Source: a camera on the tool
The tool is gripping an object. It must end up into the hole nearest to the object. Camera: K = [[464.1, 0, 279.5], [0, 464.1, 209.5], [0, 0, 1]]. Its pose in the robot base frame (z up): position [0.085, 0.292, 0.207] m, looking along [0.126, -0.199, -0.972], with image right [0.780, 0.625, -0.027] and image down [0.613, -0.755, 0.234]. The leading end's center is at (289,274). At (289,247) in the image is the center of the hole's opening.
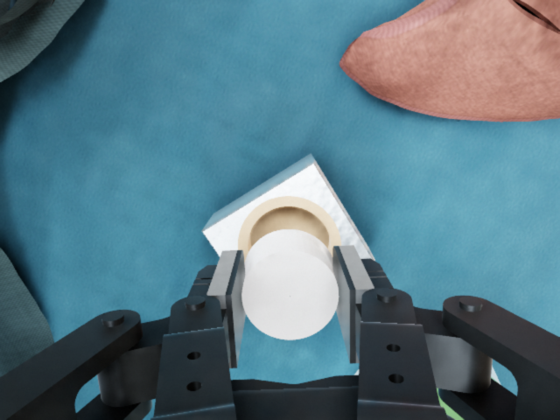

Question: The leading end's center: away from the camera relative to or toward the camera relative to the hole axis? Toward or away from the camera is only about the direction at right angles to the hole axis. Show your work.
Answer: Leading end at (289,274), hole at (289,247)
Gap along the axis ≈ 24.2 mm
Pushed straight in, it lands at (290,251)
Its miss has a component of 4.5 px away from the camera
Scale that way ≈ 2.38 px/mm
Offset = 4.5 / 2.38 = 1.9 mm
Answer: Away

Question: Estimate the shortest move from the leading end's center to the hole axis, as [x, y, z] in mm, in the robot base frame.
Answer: [-1.4, 1.3, 0.0]

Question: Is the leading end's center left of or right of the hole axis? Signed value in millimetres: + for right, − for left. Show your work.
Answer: Leading end at (289,274), hole at (289,247)
Gap along the axis ≈ 24.2 mm
Pushed straight in, it lands at (290,251)
Its miss has a component of 0.7 px right
Scale that way ≈ 2.5 px/mm
Offset = 0.7 / 2.5 = 0.3 mm
Answer: 0.3

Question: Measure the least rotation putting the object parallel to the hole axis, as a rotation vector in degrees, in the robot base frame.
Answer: [0, -1, 0]

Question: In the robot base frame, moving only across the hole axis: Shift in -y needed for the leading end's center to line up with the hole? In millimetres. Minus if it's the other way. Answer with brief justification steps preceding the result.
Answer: Move right ≈ -0.3 mm, along [0.79, 0.61, 0.00]
Move away from the camera ≈ -1.9 mm, along [0.61, -0.79, 0.00]
y: -0.3 × 0.61 + -1.9 × -0.79 = 1.3 mm
Answer: -1.3
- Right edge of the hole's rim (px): (331,248)
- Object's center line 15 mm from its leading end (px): (290,291)
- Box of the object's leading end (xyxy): [243, 229, 335, 316]
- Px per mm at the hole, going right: 2.5
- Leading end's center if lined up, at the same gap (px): (288,269)
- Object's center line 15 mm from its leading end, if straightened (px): (289,291)
